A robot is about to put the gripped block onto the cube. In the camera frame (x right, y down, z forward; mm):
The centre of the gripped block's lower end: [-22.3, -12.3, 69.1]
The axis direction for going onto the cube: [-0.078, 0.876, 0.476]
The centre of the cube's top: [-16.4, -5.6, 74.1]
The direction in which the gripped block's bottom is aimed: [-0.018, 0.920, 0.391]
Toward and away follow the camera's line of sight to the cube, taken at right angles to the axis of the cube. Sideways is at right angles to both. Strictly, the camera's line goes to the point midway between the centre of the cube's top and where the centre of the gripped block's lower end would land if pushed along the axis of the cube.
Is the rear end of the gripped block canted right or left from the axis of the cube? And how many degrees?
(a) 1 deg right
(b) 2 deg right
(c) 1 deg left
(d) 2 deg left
d

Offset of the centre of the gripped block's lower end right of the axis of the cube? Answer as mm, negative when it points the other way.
-6.6

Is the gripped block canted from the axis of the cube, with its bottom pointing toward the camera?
Yes
